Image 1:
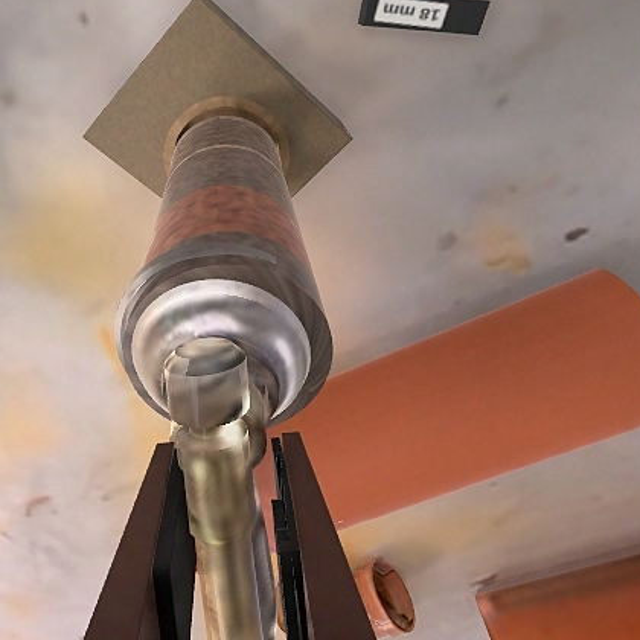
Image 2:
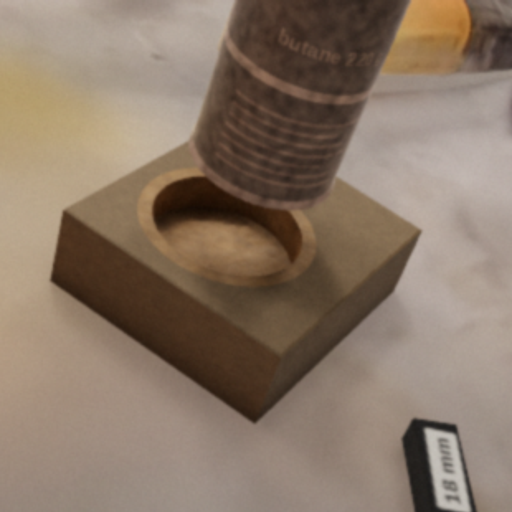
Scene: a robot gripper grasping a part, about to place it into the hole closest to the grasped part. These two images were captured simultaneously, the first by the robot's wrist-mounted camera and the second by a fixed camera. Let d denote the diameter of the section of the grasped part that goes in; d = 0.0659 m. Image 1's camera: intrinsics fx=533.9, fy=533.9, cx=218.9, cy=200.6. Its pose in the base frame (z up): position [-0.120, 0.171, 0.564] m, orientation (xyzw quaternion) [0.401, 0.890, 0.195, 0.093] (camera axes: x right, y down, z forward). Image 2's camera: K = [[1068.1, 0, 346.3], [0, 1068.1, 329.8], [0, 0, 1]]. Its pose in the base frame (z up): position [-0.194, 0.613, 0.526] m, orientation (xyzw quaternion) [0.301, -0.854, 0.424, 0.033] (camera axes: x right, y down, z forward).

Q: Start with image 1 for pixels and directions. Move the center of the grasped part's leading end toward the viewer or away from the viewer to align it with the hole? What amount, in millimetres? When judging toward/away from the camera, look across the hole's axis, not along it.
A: 6.1 mm away
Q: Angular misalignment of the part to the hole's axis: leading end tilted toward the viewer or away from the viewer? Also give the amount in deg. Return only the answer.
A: 2° away
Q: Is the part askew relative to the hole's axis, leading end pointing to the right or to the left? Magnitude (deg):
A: 0°
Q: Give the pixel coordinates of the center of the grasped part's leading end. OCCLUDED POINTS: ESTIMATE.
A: [225, 169]
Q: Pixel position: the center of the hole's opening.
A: [226, 158]
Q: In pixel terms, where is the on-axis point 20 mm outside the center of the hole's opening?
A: [226, 169]
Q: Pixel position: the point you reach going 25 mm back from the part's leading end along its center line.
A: [226, 184]
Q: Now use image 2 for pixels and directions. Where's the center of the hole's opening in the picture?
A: [228, 224]
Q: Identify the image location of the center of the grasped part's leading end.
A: [261, 163]
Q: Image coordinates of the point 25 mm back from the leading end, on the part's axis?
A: [279, 116]
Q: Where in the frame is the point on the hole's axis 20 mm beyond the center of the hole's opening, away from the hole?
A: [239, 189]
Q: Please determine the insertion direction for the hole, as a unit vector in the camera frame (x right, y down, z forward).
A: [-0.31, 0.70, 0.64]
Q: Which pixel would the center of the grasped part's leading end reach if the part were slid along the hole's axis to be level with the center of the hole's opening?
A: [241, 225]
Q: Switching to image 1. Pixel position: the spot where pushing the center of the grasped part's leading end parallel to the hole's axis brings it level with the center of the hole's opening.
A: [225, 149]
